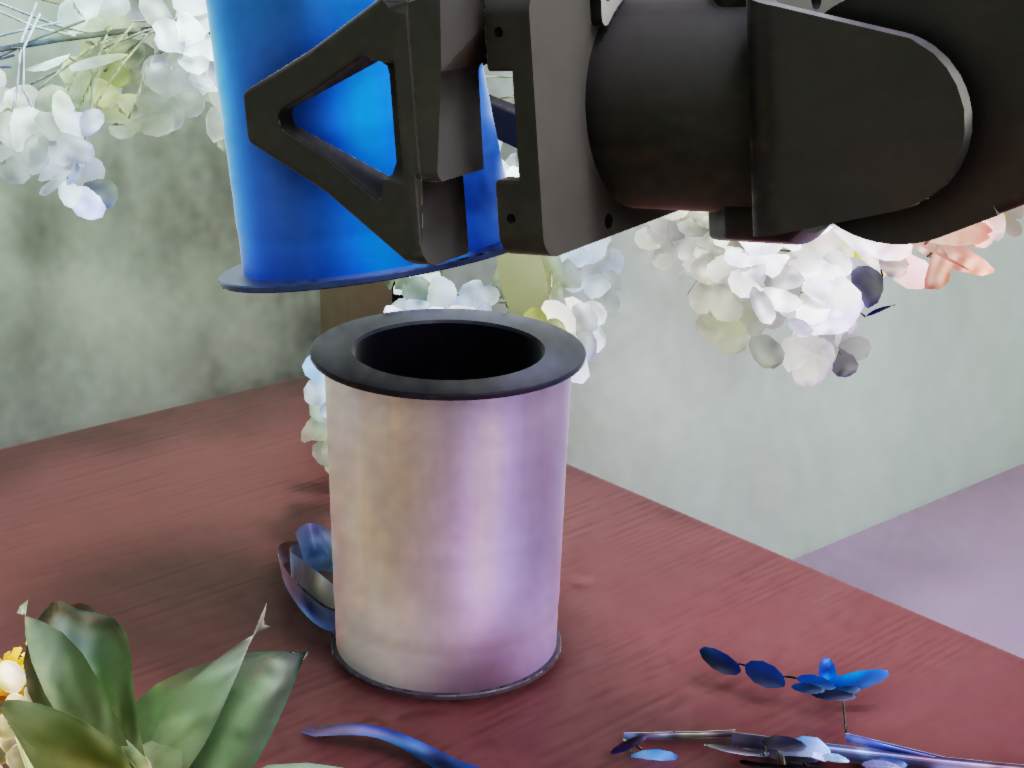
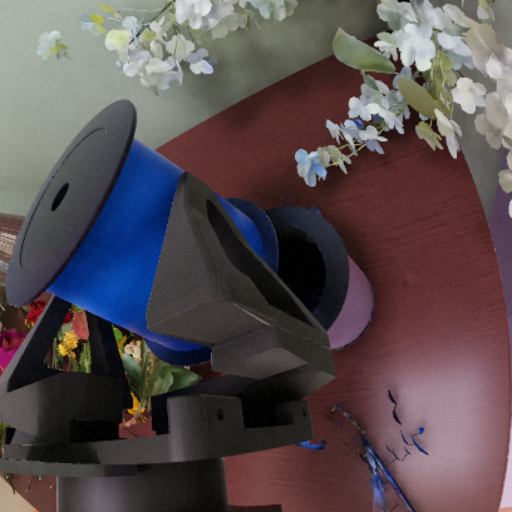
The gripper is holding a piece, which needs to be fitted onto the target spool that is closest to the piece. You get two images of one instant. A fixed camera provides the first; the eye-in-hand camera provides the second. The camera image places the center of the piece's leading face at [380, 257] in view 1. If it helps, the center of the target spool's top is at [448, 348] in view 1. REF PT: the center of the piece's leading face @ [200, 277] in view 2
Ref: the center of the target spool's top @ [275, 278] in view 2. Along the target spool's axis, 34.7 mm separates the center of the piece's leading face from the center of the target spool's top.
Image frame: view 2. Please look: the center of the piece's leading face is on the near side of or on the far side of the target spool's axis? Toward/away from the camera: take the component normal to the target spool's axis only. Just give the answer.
far side
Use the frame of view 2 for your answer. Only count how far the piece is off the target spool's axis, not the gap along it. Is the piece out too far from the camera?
Yes
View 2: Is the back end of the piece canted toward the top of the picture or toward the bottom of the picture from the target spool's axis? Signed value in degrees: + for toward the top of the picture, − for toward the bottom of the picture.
9
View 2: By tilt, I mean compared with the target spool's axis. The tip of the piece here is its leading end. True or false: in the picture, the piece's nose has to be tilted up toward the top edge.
True
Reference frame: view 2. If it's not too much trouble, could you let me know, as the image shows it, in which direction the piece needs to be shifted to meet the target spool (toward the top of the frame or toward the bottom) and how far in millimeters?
Toward the top of the frame, 14.5 mm
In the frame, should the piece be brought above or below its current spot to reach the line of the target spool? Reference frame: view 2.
Above
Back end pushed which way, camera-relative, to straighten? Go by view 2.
Toward the camera.
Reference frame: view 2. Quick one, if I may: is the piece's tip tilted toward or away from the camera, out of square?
Toward
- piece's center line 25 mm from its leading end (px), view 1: [366, 174]
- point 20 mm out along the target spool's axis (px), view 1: [448, 287]
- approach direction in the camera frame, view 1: [-0.02, 0.94, 0.33]
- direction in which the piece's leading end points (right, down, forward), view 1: [0.15, 0.96, 0.22]
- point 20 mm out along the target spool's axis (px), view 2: [258, 270]
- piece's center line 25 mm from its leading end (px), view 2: [166, 258]
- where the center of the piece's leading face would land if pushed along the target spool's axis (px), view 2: [235, 289]
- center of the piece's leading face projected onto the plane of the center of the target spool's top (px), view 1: [381, 367]
